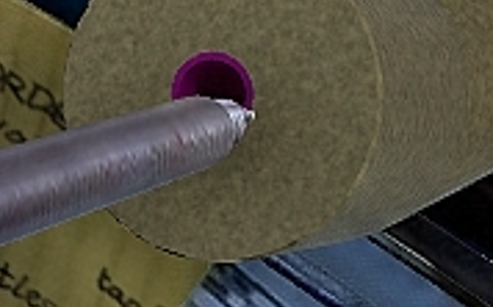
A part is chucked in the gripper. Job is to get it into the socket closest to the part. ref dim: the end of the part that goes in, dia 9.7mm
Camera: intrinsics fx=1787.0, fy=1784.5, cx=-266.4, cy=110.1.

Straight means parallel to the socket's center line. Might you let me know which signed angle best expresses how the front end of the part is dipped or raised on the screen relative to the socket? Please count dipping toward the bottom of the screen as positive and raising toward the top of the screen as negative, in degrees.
-6°
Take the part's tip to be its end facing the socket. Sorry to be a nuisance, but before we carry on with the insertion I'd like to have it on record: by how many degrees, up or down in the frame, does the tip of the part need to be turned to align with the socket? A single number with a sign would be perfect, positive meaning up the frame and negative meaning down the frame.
-6°
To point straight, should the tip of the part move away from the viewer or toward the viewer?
toward
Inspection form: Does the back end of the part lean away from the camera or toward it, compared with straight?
The back end leans 3° toward the camera.
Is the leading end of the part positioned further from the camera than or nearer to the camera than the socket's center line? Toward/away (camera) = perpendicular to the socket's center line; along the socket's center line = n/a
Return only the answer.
nearer
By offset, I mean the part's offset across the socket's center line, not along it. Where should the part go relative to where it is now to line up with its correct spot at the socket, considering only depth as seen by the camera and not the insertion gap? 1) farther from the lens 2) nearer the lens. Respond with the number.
1
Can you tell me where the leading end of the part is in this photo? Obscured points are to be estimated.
(251, 114)
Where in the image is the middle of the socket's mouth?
(211, 95)
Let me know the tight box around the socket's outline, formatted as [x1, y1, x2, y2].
[178, 59, 245, 130]
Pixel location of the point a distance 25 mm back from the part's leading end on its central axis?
(186, 135)
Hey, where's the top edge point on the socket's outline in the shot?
(210, 59)
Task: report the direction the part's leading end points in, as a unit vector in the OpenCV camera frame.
[0.57, -0.11, 0.81]
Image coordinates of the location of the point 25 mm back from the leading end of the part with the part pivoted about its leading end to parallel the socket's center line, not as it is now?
(175, 117)
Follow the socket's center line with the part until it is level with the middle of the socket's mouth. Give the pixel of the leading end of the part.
(261, 114)
